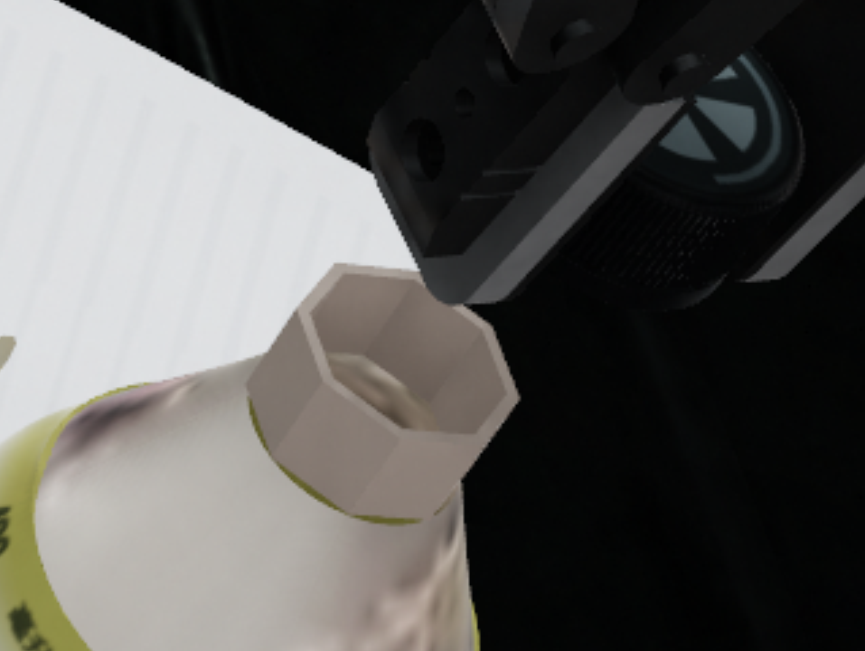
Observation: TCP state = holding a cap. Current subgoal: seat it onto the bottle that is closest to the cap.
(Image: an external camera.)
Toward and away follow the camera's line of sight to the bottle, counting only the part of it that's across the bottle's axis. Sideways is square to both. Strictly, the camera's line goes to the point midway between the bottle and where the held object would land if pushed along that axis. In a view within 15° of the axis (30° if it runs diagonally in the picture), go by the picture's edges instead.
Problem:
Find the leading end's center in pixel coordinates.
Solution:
(594, 190)
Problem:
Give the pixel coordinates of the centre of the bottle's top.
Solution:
(408, 352)
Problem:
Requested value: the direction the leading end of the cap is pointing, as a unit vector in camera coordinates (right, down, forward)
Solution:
[-0.43, 0.61, 0.67]
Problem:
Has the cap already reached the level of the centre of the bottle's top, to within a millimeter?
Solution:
No
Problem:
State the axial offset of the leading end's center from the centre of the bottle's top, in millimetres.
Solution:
26 mm
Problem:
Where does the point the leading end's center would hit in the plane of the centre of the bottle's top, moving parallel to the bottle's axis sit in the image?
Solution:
(477, 356)
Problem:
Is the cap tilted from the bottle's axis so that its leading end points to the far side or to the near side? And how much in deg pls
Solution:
Far side, 1°
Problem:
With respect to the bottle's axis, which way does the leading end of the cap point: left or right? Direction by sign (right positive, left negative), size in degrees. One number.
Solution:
-2
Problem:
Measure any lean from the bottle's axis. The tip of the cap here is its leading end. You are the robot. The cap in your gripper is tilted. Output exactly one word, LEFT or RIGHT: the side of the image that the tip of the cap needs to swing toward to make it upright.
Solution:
RIGHT
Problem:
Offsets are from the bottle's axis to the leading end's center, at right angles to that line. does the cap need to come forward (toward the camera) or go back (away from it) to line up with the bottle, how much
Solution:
forward, 6 mm
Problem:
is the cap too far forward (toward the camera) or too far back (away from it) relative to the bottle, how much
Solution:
too far back, 6 mm
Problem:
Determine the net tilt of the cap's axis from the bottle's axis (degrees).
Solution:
2°
